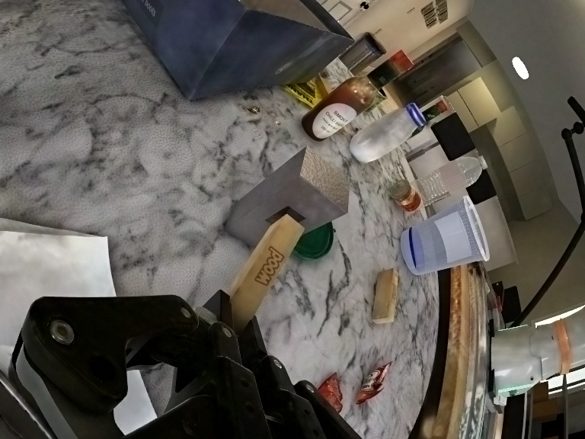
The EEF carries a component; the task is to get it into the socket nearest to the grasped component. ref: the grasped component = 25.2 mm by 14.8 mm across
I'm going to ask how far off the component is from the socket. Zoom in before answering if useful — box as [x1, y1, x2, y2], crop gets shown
[150, 160, 380, 390]
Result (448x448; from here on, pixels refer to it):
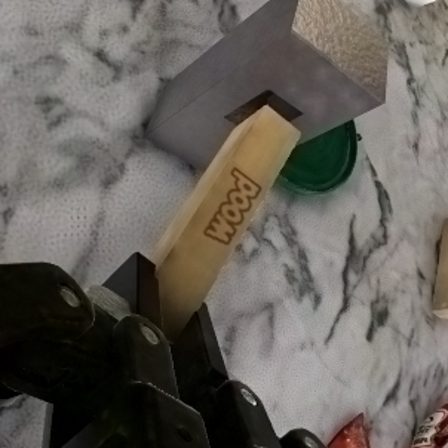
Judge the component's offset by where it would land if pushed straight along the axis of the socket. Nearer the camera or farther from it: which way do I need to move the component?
Farther from it.
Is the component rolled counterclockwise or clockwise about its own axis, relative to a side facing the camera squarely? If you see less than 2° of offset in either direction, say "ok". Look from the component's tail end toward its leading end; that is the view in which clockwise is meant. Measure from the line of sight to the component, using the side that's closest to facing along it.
clockwise
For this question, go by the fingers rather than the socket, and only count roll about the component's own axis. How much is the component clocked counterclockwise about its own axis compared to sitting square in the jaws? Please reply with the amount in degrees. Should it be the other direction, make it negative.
10
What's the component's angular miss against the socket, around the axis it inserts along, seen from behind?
9 degrees counterclockwise
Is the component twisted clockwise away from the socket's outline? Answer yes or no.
No
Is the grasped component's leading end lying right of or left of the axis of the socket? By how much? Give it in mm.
right, 2.7 mm
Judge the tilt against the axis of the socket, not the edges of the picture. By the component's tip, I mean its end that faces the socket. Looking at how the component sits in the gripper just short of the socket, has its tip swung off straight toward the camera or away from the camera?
Its tip has swung 3° toward the camera.
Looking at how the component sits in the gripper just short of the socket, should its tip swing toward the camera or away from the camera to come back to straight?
Its tip should swing 3° away from the camera.
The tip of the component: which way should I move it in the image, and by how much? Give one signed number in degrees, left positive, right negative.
16°
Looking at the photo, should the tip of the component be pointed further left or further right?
It should be pointed further left.
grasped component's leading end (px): (266, 130)
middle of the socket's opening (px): (262, 115)
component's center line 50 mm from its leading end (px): (186, 257)
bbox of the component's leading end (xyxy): [234, 103, 303, 153]
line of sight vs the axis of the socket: 54°
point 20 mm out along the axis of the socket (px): (250, 160)
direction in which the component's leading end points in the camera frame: [0.45, -0.72, 0.53]
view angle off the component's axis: 60°
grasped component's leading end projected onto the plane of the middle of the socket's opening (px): (275, 93)
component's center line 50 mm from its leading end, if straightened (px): (232, 273)
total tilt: 16°
